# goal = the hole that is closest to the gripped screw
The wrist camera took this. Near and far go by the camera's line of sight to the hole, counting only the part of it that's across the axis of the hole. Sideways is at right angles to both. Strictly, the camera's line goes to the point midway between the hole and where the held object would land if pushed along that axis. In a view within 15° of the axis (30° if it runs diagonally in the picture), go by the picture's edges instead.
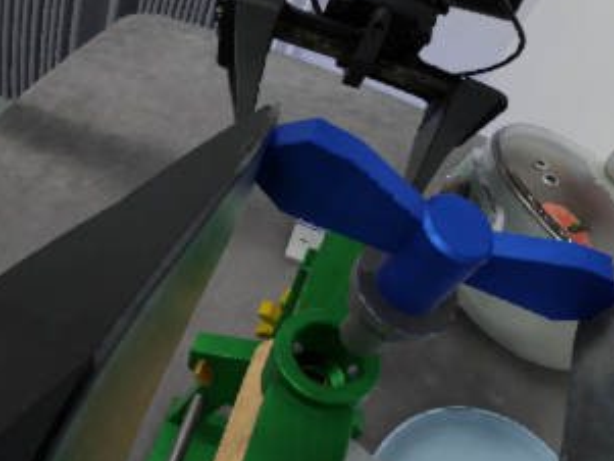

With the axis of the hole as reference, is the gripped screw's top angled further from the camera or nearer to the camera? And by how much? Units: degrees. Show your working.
Lower end at (359, 337)
50 mm back along its center line: (455, 231)
If it were straight, that would be at (455, 194)
The difference has a component of 26.1 px nearer to the camera
At about 2.72 px/mm, that's 26.1 / 2.72 = 9.6 mm
Its top leans asin(9.6 / 50) = 11° that way, so its lower end points further from the camera
So: 11° nearer
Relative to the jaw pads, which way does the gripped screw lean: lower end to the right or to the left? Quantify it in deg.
1° right
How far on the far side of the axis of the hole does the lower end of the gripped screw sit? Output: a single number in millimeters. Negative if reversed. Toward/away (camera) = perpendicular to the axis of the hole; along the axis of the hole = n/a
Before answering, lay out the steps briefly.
Lower end at (359, 337), hole at (329, 352)
Gap along the axis ≈ 7.7 mm
Pushed straight in, it lands at (349, 353)
Its miss has a component of 10.1 px further from the camera
Scale that way ≈ 2.91 px/mm
Offset = 10.1 / 2.91 = 3.5 mm
So: +3.5
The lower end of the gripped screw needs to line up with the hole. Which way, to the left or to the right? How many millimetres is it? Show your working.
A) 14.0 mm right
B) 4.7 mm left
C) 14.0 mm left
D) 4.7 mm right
Lower end at (359, 337), hole at (329, 352)
Gap along the axis ≈ 7.7 mm
Pushed straight in, it lands at (349, 353)
Its miss has a component of 17.4 px to the right
Scale that way ≈ 3.73 px/mm
Offset = 17.4 / 3.73 = 4.7 mm
So: B
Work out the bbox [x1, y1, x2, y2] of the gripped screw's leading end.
[337, 316, 381, 359]
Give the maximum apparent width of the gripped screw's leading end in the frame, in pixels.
46
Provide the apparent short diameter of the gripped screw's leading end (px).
40
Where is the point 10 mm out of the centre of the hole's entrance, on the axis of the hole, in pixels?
(342, 331)
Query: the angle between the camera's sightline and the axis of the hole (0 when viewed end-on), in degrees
38
